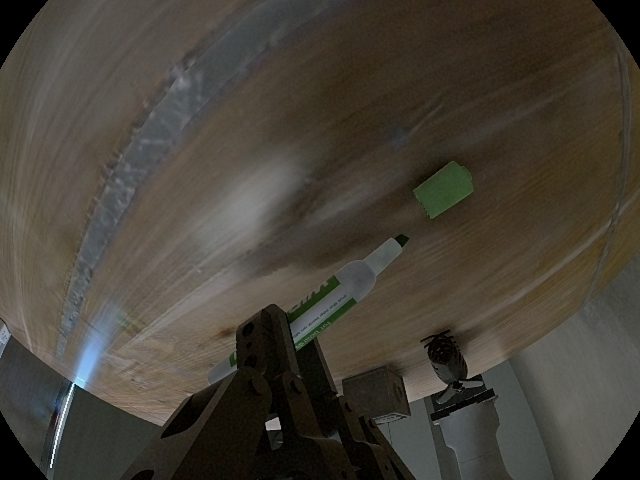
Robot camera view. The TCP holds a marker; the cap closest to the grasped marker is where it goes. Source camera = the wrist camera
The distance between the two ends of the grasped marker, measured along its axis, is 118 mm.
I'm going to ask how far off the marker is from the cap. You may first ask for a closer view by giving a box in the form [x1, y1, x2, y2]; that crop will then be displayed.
[330, 160, 460, 290]
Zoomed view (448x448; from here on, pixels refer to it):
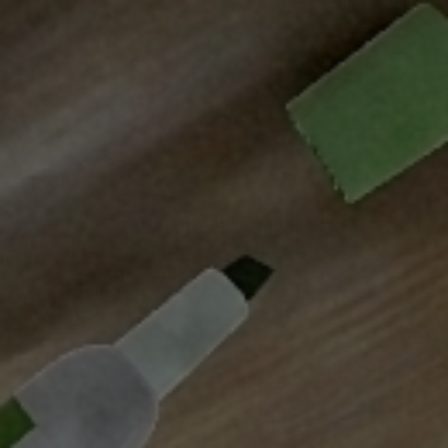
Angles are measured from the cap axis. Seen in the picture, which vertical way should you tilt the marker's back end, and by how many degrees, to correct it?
Up, 7.5°
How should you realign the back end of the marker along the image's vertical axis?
Tilt it up
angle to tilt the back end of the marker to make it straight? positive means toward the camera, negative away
-20.2°
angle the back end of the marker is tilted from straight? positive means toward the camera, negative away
+20.2°
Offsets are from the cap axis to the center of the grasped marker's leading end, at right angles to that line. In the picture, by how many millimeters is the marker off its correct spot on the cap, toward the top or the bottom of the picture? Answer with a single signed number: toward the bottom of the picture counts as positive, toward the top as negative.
+8.0 mm
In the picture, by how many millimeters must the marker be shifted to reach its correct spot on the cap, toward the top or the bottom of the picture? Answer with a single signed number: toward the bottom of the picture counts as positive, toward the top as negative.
-8.0 mm
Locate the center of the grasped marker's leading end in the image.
(269, 261)
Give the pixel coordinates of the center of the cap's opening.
(317, 155)
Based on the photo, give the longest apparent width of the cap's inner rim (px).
101
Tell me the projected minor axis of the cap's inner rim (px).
5
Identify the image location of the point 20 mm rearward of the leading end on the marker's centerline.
(156, 363)
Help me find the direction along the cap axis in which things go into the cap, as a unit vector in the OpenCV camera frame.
[0.76, -0.54, -0.36]
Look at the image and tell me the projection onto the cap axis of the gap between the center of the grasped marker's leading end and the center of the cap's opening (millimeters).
13.2
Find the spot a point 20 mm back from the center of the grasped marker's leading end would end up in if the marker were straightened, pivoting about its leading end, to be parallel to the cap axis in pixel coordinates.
(145, 343)
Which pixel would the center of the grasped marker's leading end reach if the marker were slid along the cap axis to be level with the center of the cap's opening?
(352, 205)
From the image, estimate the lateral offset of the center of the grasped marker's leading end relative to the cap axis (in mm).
8.8
